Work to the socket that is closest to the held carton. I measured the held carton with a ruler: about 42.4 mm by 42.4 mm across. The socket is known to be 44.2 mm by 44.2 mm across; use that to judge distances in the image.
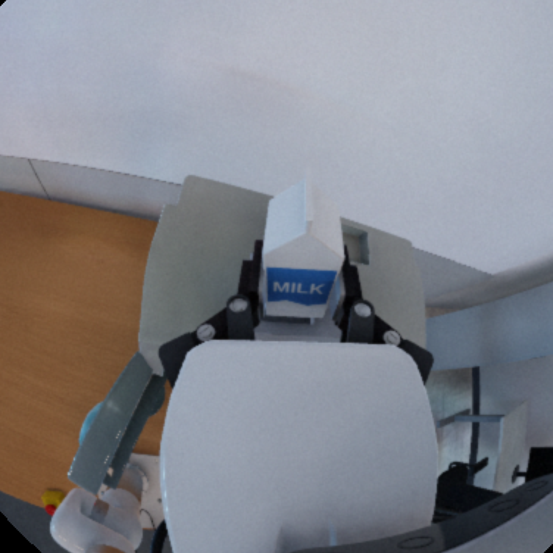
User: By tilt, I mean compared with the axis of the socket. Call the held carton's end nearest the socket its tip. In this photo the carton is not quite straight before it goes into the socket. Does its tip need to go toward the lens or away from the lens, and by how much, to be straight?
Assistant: Away from the lens, 5°

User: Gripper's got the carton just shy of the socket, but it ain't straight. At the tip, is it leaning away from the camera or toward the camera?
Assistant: Toward

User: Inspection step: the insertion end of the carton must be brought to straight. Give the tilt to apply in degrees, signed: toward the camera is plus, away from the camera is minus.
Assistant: -5°

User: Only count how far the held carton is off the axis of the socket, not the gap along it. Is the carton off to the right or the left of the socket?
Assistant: It's off to the right.
